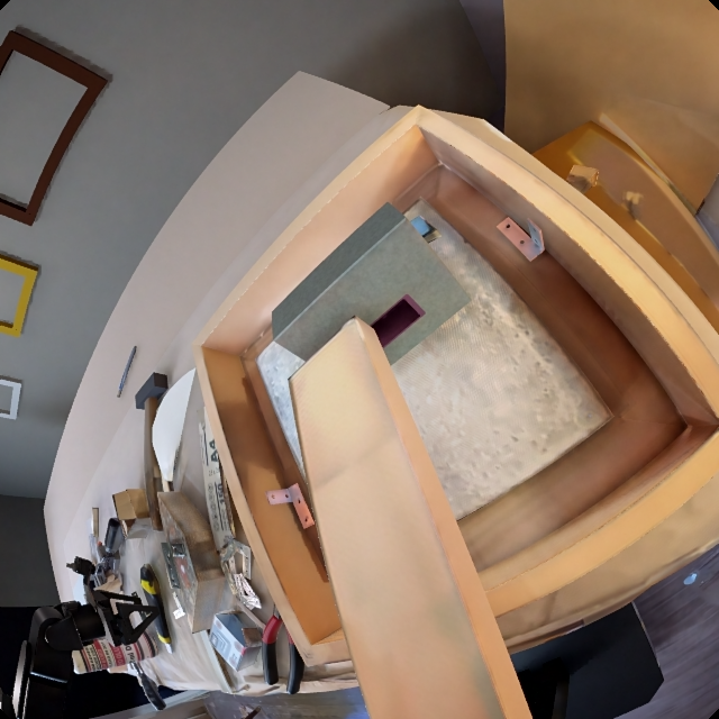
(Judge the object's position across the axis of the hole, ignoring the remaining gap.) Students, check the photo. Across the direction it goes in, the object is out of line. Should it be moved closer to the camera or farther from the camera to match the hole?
Farther

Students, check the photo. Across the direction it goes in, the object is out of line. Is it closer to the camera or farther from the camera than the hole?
Closer

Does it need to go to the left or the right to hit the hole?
right

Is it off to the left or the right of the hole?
left

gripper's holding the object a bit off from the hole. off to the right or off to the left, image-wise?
to the left

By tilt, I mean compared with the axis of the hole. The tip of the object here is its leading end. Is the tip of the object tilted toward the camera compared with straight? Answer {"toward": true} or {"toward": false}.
{"toward": true}

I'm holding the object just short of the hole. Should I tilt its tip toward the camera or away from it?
Away from the camera.

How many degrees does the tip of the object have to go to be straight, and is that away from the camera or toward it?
2.9°, away from the camera

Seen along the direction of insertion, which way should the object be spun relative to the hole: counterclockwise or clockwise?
It should be spun clockwise.

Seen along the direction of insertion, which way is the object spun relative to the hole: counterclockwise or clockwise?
It's spun counterclockwise.

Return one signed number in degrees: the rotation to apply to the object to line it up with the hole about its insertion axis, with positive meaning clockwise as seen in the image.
1.6
